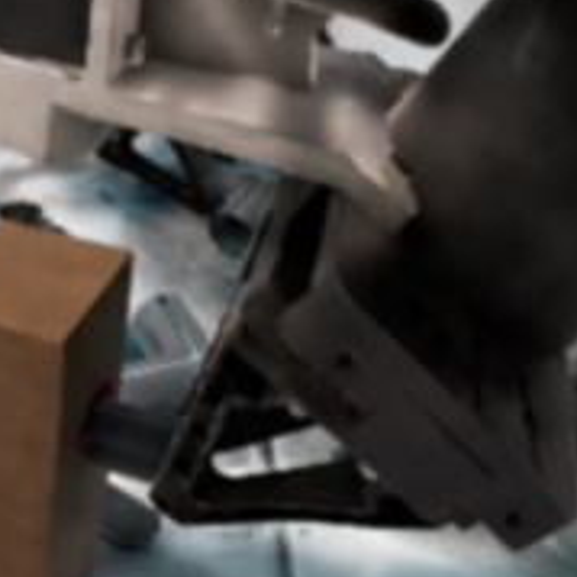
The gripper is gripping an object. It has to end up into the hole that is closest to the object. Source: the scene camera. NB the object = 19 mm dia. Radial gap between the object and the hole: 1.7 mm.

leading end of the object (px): (96, 431)
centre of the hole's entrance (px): (95, 418)
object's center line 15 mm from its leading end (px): (147, 446)
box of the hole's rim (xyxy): [78, 378, 111, 457]
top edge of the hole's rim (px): (109, 378)
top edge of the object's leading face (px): (106, 397)

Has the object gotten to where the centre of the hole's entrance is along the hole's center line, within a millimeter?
yes
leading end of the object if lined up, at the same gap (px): (98, 419)
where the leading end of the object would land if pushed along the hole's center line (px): (93, 430)
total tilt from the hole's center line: 5 degrees
